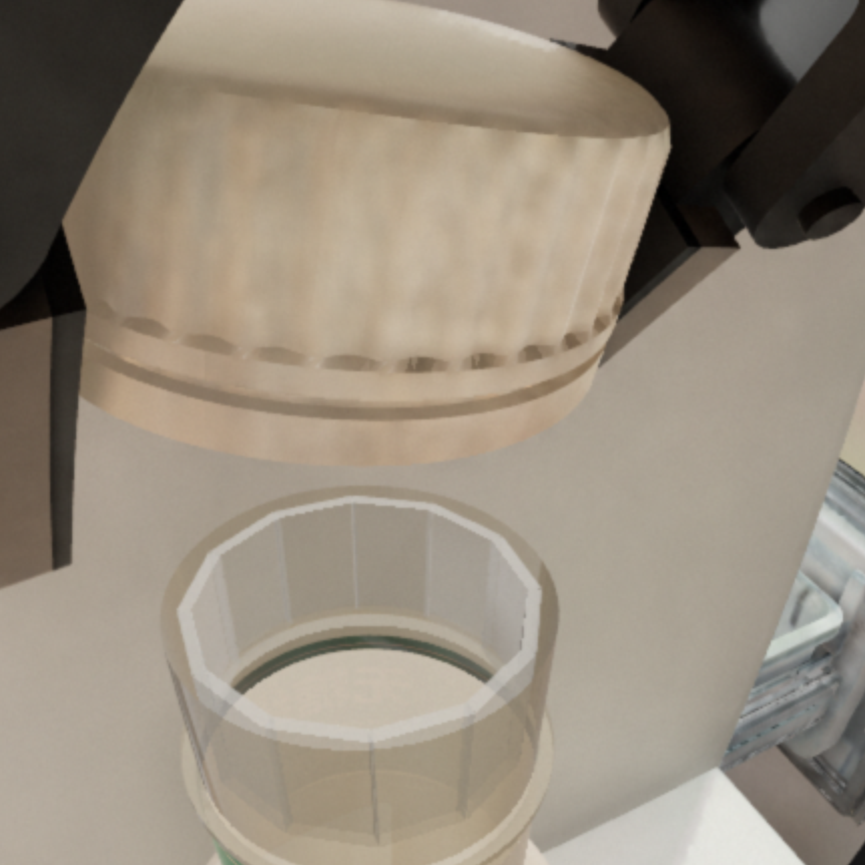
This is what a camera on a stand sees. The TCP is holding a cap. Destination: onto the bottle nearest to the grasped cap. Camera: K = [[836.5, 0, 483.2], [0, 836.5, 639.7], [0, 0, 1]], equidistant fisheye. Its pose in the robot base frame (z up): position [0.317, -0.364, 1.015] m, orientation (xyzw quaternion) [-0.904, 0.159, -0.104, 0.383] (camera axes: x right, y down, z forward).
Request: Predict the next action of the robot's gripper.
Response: Tilt the cap's top 9° left and 8° away from the camera, pivoting on its leading end. Shift the cap 0.25 cm right and 0.32 cm away from the camera. Then push it straight on.
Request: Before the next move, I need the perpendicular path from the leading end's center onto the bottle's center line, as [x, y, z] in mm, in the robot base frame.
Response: [3.1, 2.6, 0.0]
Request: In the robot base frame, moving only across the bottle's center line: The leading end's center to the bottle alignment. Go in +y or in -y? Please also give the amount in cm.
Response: 0.26 cm +y
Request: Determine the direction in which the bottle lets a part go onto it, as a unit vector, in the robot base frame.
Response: [0.00, 0.00, -1.00]
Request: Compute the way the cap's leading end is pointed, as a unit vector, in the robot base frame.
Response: [-0.12, 0.16, -0.98]
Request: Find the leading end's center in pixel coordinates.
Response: (317, 289)
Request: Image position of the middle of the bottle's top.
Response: (359, 598)
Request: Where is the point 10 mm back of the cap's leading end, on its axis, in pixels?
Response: (337, 160)
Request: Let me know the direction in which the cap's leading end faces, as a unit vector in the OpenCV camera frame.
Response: [-0.23, 0.63, 0.74]
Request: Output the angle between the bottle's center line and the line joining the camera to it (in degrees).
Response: 49
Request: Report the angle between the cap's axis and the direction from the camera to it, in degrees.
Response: 63
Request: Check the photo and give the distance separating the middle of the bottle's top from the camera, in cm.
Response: 8.1 cm
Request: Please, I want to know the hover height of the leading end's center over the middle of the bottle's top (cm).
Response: 3.20
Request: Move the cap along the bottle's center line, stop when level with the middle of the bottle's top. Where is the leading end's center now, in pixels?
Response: (334, 621)
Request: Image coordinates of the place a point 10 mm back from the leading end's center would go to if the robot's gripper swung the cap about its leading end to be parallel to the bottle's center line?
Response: (315, 155)
